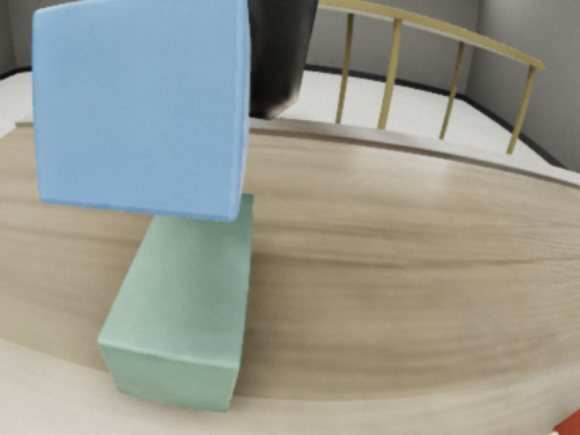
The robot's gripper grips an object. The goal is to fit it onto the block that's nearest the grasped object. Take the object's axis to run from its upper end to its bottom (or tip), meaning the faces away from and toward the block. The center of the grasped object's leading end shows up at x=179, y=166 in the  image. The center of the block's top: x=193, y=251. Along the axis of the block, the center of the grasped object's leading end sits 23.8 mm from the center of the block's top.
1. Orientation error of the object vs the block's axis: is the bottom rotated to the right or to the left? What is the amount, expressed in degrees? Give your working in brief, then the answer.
Bottom at x=179, y=166
20 mm back along its center line: x=180, y=73
If it were straight, that would be at x=175, y=75
The difference has a component of 4.5 px to the right
At about 5.05 px/mm, that's 4.5 / 5.05 = 0.9 mm
Its upper end leans asin(0.9 / 20) = 3° that way, so its bottom points to the left
Answer: 3° left

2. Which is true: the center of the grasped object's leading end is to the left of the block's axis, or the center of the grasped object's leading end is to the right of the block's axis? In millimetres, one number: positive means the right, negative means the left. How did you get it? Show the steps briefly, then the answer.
Bottom at x=179, y=166, block at x=193, y=251
Gap along the axis ≈ 23.8 mm
Pushed straight on, it lands at x=181, y=249
Its miss has a component of 11.8 px to the left
Scale that way ≈ 3.9 px/mm
Offset = 11.8 / 3.9 = 3.0 mm
Answer: -3.0

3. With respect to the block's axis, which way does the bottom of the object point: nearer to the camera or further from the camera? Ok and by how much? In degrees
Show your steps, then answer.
If it were straight, the object would be seen about 62° from end-on
It's seen about 78° from end-on
Its upper end leans 78 - 62 = 16° further from the camera, so its bottom points nearer to the camera
Answer: 16° nearer

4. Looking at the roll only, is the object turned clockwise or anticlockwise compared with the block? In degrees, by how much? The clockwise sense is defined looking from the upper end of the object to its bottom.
1° clockwise
